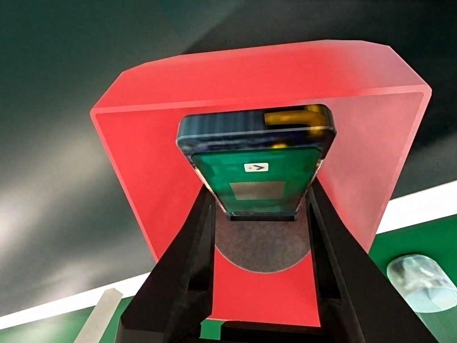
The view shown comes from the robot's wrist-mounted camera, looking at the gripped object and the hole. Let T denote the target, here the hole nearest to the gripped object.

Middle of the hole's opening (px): (260, 210)
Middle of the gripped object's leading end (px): (260, 209)
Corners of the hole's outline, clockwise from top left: (226, 200), (297, 199), (299, 221), (225, 220)
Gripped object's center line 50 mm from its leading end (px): (257, 186)
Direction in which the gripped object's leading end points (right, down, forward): [0.16, 0.43, 0.89]
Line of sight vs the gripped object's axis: 16°
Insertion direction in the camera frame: [0.17, 0.38, 0.91]
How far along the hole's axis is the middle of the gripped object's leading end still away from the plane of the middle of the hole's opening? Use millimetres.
Can't tell exactly from nearly end-on: about 3 to 22 mm. A side view would help.
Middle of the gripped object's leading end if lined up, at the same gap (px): (260, 208)
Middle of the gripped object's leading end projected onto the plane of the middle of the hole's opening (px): (260, 211)
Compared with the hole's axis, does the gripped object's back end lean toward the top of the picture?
Yes
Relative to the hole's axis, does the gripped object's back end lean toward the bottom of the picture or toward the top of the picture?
Up
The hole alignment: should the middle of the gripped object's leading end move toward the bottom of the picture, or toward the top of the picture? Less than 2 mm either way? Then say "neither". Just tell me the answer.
neither
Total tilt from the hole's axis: 3°
